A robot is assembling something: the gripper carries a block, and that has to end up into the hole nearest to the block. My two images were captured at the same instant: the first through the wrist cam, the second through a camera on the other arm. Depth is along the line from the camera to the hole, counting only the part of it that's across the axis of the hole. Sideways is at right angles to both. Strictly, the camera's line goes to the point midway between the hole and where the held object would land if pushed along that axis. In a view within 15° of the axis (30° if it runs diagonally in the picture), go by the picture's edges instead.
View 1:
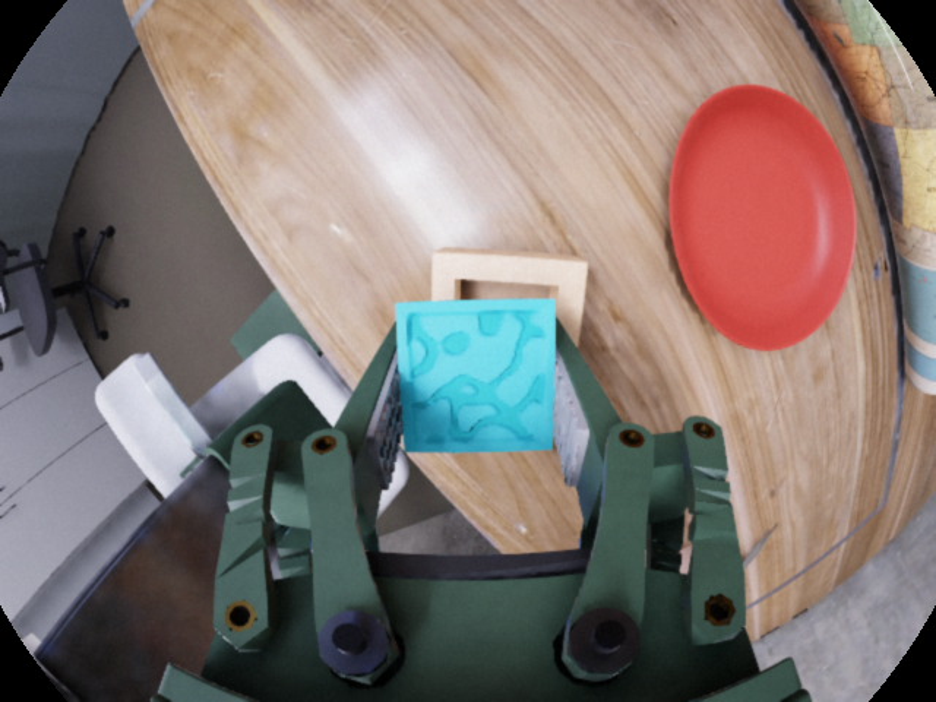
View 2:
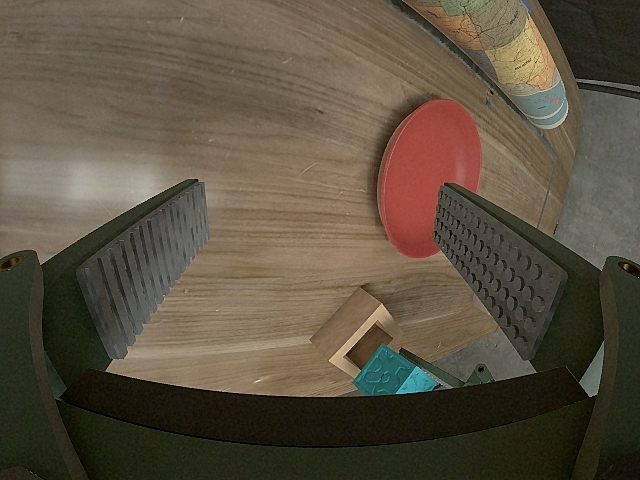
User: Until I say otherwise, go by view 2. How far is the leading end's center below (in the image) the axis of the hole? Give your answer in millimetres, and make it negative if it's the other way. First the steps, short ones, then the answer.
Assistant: Leading end at (380, 371), hole at (370, 347)
Gap along the axis ≈ 28.0 mm
Pushed straight in, it lands at (363, 356)
Its miss has a component of 10.8 px down in the image
Scale that way ≈ 0.92 px/mm
Offset = 10.8 / 0.92 = 11.7 mm
=> 11.7

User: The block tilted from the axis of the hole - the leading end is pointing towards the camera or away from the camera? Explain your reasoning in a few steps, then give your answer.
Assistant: If it were straight, the block would be seen about 63° from end-on
It's seen about 51° from end-on
Its rear end leans 63 - 51 = 12° towards the camera, so its leading end points away from the camera
=> away

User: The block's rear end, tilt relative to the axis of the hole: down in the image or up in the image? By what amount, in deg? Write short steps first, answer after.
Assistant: Leading end at (380, 371)
30 mm back along its center line: (398, 385)
If it were straight, that would be at (399, 388)
The difference has a component of 1.7 px up in the image
At about 1.02 px/mm, that's 1.7 / 1.02 = 1.7 mm
Its rear end leans asin(1.7 / 30) = 3° that way, so its leading end points down in the image
=> 3 deg up
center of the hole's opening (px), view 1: (503, 332)
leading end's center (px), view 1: (476, 355)
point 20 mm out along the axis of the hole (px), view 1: (503, 344)
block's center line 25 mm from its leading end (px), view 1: (477, 365)
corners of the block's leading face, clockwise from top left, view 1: (419, 301), (531, 298), (531, 406), (424, 409)
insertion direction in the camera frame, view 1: [0.09, -0.34, 0.94]
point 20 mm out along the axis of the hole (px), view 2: (382, 357)
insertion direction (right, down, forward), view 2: [-0.53, -0.35, 0.77]
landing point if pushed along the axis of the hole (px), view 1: (480, 336)

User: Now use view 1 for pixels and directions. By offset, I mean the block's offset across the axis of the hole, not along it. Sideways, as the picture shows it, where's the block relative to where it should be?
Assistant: Too far left

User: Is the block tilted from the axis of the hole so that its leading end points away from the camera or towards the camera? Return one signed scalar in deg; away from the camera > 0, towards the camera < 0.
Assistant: 12

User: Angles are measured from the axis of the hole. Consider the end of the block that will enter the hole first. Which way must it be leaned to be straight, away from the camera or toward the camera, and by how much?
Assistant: Toward the camera, 12°
